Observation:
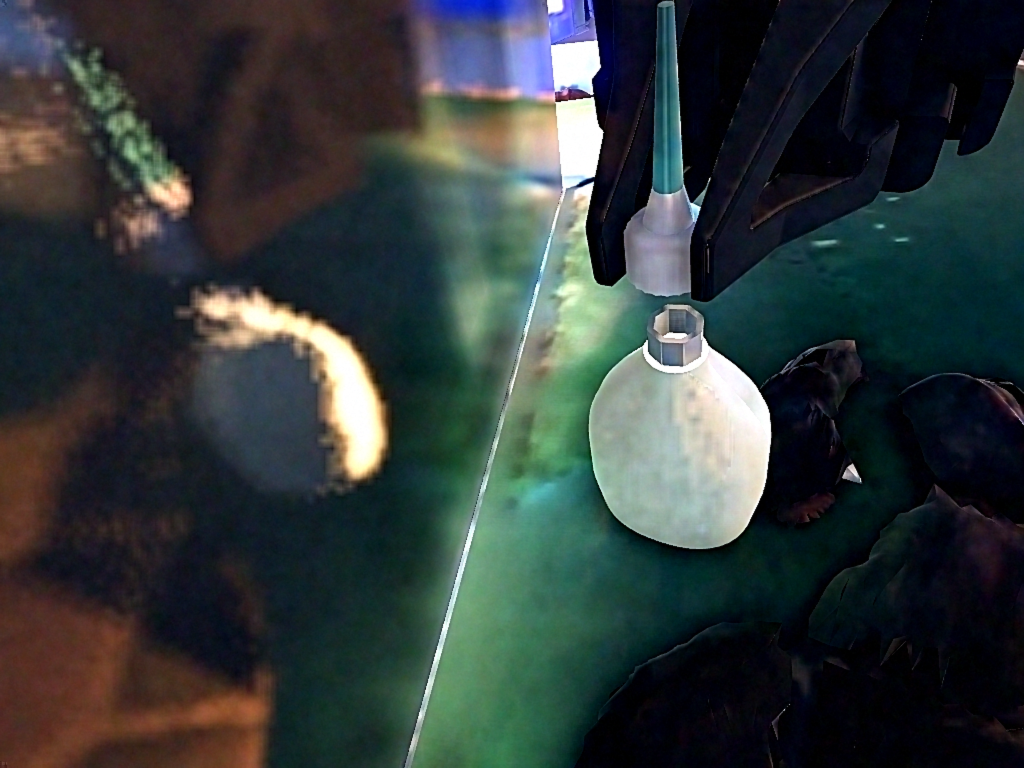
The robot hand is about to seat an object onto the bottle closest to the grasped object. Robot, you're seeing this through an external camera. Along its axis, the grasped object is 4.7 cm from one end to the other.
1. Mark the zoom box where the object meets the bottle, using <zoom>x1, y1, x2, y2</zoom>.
<zoom>500, 100, 880, 480</zoom>
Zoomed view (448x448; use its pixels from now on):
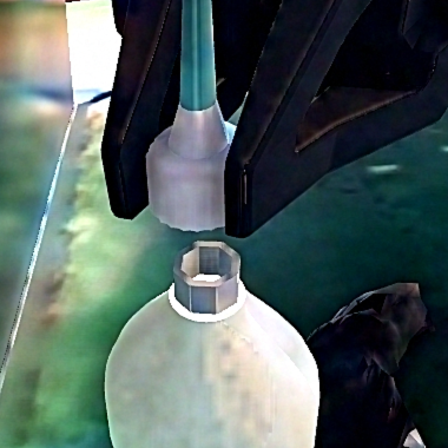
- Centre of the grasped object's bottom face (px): (199, 199)
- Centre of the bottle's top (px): (206, 263)
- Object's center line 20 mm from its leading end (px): (198, 91)
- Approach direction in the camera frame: [0.21, 0.63, 0.75]
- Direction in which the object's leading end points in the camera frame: [0.20, 0.63, 0.75]
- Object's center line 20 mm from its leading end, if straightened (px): (196, 91)
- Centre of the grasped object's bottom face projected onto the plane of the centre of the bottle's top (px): (200, 272)
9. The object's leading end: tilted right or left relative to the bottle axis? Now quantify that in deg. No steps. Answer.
0°
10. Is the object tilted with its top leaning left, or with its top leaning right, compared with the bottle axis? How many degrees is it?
0°
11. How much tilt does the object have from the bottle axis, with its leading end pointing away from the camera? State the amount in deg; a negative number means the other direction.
0
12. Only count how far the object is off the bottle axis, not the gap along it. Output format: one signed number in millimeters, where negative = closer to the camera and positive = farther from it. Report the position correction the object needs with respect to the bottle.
2
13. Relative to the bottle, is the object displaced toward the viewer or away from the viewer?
Toward the viewer
